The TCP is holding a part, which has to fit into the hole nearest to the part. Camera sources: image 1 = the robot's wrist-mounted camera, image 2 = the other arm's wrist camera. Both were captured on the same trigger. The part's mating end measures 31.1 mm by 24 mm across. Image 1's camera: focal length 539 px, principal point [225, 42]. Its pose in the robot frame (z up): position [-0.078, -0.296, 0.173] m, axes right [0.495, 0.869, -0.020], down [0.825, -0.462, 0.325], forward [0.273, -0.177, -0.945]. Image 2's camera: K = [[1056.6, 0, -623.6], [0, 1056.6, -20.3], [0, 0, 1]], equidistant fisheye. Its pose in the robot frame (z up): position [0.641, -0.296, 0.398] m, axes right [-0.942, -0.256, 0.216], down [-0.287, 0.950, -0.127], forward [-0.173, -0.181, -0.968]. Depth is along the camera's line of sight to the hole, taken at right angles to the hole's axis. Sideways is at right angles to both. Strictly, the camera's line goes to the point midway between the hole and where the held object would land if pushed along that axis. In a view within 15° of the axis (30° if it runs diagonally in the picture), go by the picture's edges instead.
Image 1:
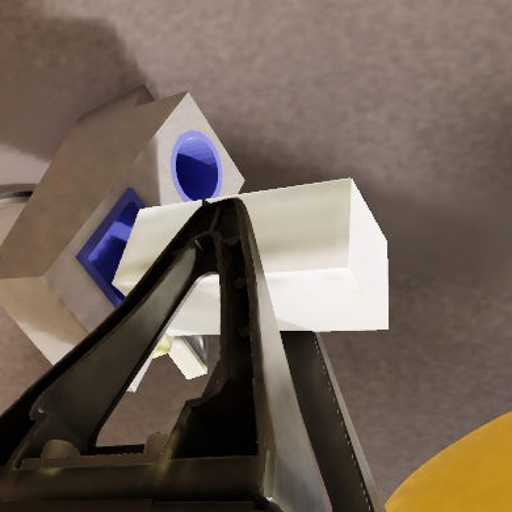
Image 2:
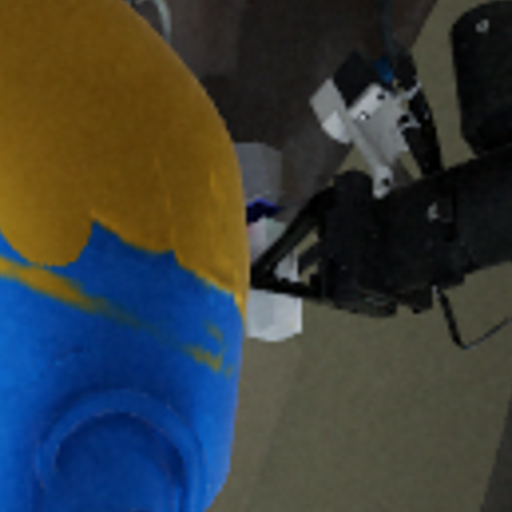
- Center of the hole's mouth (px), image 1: [138, 263]
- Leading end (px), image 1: [154, 270]
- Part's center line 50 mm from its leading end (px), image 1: [311, 261]
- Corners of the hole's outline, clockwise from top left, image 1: [131, 198], [181, 267], [145, 332], [87, 258]
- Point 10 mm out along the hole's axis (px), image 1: [160, 261]
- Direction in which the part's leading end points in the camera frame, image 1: [-0.87, 0.23, 0.44]
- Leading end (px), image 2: [265, 228]
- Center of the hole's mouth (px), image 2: [254, 213]
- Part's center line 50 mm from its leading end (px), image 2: [270, 306]
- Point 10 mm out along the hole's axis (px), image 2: [257, 228]
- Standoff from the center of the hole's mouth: 12.3 mm
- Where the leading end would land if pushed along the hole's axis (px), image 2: [261, 210]
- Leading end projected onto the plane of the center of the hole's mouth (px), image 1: [126, 272]

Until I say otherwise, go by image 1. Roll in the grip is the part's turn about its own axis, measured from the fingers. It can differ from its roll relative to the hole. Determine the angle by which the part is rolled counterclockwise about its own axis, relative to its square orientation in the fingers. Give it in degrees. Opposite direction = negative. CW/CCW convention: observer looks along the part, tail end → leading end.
6

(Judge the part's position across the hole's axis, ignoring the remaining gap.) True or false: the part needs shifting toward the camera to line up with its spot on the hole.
False

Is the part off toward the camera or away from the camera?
toward the camera

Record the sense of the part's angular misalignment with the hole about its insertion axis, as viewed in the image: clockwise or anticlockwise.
anticlockwise

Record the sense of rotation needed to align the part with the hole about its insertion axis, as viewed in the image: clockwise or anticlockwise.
clockwise

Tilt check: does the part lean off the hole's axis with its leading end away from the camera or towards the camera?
Towards

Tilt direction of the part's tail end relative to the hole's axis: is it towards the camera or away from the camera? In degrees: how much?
Away, 9 deg
